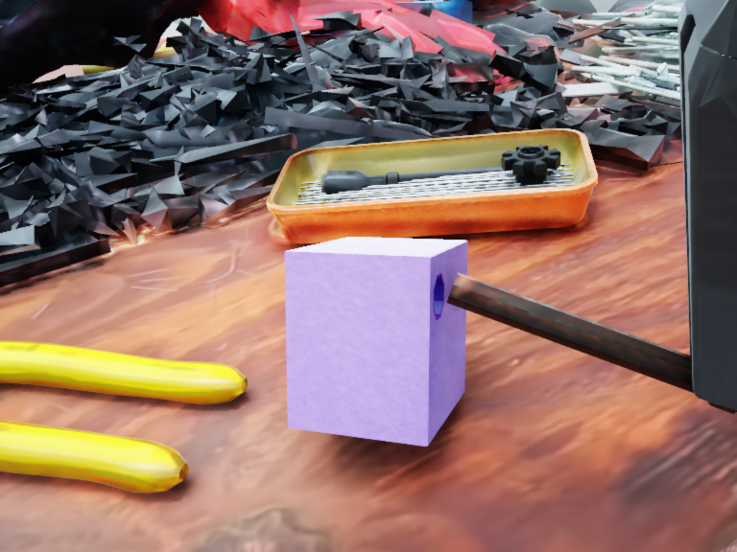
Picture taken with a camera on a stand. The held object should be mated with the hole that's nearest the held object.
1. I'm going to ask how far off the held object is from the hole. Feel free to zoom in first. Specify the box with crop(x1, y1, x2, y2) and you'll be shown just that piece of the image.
crop(400, 160, 580, 340)
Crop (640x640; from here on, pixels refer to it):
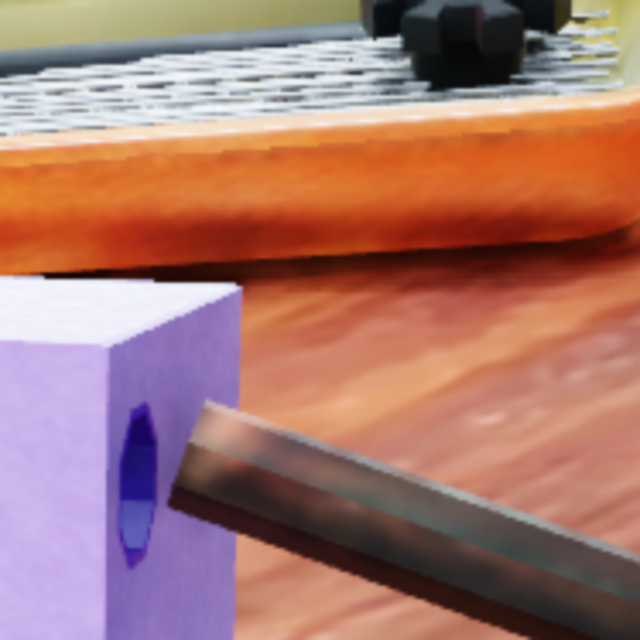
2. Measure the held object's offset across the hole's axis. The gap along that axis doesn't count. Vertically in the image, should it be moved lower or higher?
Lower
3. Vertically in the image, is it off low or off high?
High
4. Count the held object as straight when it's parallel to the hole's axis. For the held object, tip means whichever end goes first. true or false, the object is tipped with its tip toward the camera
true
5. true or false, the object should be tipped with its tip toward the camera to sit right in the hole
false
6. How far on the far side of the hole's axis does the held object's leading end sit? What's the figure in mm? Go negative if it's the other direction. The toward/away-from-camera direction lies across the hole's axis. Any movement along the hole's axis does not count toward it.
-1.7
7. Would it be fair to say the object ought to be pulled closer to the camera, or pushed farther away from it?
pushed
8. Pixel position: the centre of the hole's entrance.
(138, 485)
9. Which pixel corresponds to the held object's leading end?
(185, 453)
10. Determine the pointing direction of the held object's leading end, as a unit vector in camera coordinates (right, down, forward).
[-0.93, -0.34, 0.15]
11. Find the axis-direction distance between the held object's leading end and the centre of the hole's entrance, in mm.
3.5
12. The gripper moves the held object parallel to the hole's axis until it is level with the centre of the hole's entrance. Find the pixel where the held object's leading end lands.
(134, 450)
